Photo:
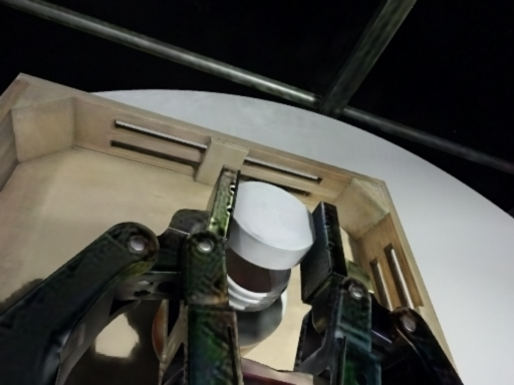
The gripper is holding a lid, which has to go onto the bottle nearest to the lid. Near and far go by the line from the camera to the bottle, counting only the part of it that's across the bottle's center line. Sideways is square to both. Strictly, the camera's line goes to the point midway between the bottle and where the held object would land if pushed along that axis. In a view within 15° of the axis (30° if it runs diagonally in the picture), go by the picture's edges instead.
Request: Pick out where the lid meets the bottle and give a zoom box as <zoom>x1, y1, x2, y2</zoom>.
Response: <zoom>180, 150, 370, 340</zoom>
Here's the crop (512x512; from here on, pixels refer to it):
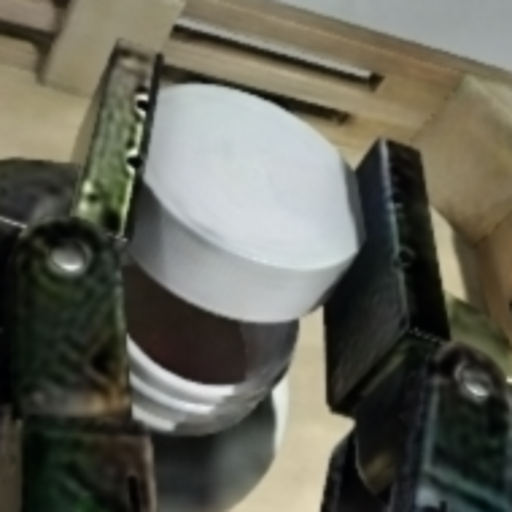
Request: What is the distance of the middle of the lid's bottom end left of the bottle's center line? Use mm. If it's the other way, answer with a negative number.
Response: 4
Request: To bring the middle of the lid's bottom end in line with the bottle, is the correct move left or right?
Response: Right
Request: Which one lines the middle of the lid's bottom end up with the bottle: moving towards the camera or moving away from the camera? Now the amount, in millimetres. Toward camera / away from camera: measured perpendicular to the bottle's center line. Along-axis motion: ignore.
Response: Towards, 4 mm
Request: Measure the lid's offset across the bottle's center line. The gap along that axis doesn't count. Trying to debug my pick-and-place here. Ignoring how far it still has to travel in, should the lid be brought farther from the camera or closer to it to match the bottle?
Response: Closer
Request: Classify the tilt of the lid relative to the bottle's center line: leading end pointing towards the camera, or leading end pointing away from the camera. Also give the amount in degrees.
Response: Towards, 10 degrees
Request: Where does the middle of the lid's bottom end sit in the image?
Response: (222, 220)
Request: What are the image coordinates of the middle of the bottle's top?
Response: (202, 290)
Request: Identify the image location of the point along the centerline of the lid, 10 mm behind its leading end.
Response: (248, 174)
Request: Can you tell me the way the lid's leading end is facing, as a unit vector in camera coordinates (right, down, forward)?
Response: [-0.38, 0.76, 0.54]
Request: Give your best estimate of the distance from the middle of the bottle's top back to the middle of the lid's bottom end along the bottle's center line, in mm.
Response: 11 mm
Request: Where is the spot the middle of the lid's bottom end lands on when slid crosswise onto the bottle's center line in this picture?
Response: (230, 254)
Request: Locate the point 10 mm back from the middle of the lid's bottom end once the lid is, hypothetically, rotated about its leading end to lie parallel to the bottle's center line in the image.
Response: (249, 184)
